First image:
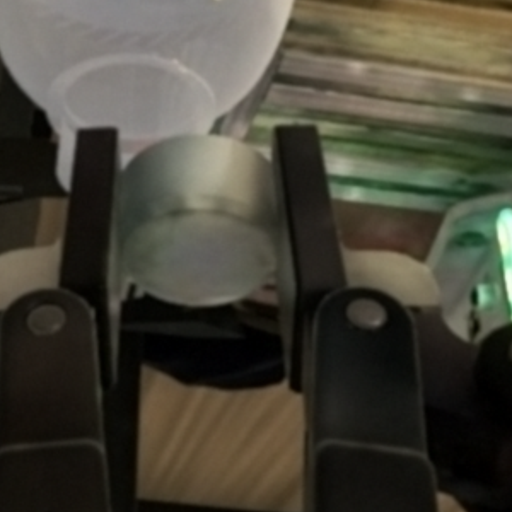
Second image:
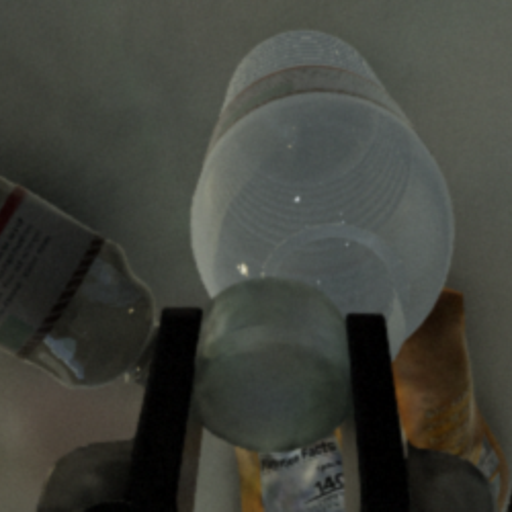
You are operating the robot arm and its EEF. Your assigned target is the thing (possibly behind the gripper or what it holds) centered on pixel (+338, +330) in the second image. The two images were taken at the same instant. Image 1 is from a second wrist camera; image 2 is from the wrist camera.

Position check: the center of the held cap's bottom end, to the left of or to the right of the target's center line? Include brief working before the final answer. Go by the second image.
Leading end at (271, 340), target at (338, 330)
Gap along the axis ≈ 3.7 mm
Pushed straight on, it lands at (271, 330)
Its miss has a component of 66.9 px to the left
Scale that way ≈ 5.55 px/mm
Offset = 66.9 / 5.55 = 12.1 mm
=> Left
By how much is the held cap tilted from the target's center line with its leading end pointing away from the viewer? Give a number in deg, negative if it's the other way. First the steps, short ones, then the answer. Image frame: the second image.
Leading end at (271, 340)
10 mm back along its center line: (271, 380)
If it were straight, that would be at (270, 372)
The difference has a component of 8.7 px away from the viewer
At about 5.33 px/mm, that's 8.7 / 5.33 = 1.6 mm
Its rear end leans asin(1.6 / 10) = 9° that way, so its leading end points toward the viewer
=> -9
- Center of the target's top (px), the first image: (127, 174)
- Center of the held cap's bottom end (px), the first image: (199, 192)
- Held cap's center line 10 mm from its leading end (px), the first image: (199, 239)
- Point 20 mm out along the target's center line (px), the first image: (123, 281)
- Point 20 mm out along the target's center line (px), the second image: (348, 394)
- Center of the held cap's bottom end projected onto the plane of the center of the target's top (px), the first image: (199, 173)
